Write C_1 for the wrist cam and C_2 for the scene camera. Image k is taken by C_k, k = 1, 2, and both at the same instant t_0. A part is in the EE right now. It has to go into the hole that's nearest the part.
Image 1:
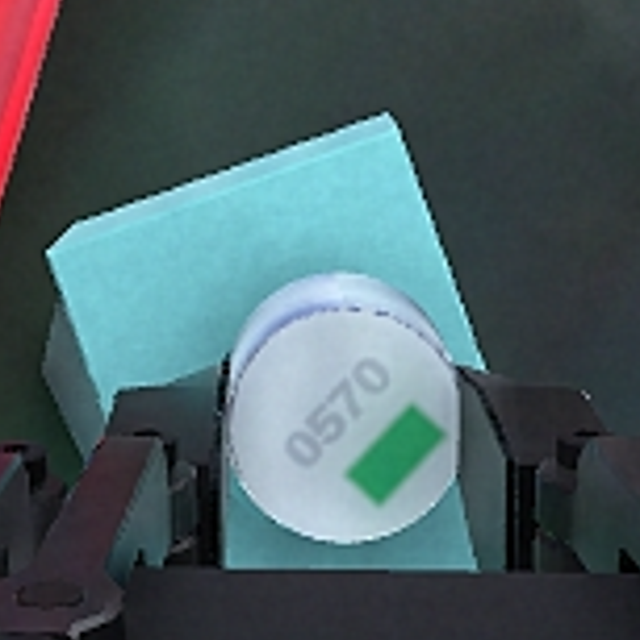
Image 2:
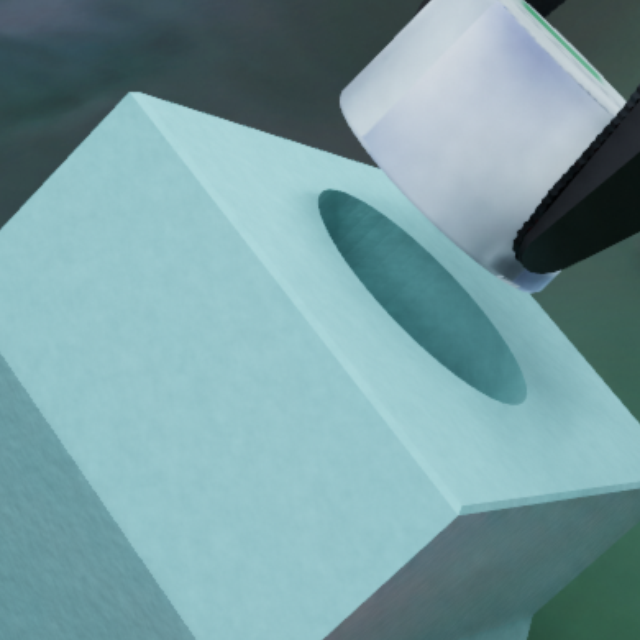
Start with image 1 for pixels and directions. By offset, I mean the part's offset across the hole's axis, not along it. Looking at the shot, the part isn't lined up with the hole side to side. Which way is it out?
Right
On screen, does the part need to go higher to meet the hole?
No
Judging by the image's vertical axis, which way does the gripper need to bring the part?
Down
